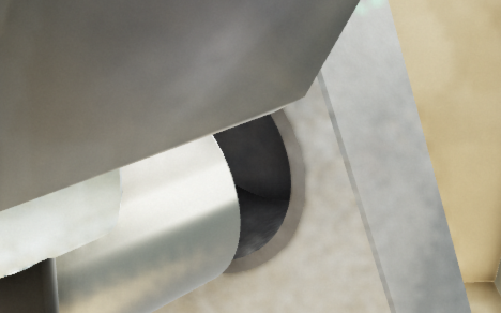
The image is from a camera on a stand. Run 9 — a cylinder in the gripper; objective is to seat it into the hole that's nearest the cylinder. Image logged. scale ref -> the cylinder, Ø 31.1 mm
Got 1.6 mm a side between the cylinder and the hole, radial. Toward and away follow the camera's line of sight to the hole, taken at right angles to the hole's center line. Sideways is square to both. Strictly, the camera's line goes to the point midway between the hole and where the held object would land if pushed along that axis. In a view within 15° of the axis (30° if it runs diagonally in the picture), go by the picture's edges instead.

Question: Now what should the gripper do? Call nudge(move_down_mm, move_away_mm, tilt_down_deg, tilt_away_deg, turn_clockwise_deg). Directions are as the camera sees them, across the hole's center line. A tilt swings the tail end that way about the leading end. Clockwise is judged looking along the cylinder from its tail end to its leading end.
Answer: nudge(-1.3, -1.6, 9, -11, 0)
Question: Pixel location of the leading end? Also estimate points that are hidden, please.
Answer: (158, 182)
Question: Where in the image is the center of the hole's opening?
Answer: (182, 156)
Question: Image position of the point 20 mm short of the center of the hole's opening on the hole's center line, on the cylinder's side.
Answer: (83, 215)
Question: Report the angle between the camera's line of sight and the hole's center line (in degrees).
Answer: 43
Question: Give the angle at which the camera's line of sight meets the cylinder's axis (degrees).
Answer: 56
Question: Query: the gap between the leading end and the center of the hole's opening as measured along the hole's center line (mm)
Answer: 5.0
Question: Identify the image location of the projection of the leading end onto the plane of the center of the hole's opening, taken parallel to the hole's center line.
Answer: (180, 168)
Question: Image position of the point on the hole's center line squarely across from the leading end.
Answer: (160, 169)
